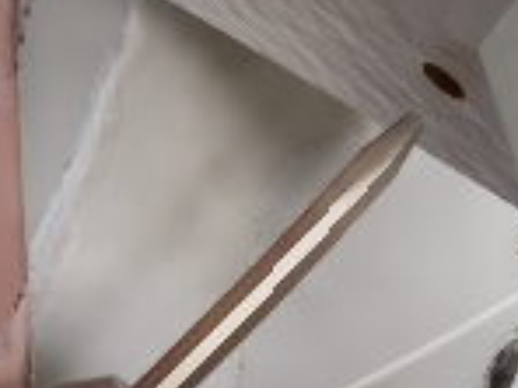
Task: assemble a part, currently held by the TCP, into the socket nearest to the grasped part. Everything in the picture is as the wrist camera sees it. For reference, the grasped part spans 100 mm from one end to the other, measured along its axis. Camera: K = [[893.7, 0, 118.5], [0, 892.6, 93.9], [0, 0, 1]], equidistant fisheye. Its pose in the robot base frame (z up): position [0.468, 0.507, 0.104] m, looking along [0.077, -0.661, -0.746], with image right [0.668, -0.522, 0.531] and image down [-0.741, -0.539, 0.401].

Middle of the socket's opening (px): [443, 81]
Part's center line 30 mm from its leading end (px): [193, 357]
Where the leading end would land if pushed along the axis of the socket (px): [428, 105]
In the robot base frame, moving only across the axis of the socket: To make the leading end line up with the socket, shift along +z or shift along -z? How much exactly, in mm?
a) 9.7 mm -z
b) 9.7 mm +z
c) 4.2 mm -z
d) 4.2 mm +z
d
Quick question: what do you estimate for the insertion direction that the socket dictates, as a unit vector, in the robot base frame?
[1.00, 0.00, 0.00]
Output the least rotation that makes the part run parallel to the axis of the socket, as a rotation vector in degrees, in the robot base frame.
[0, 1, 3]
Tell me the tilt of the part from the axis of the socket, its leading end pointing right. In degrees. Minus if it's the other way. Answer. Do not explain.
+2
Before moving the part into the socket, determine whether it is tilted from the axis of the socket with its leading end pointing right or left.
Right
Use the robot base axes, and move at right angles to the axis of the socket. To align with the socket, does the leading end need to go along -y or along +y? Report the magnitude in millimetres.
+y, 7.0 mm
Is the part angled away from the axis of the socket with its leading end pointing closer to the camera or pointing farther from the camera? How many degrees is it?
Farther, 2°
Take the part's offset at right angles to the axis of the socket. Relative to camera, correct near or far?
Near
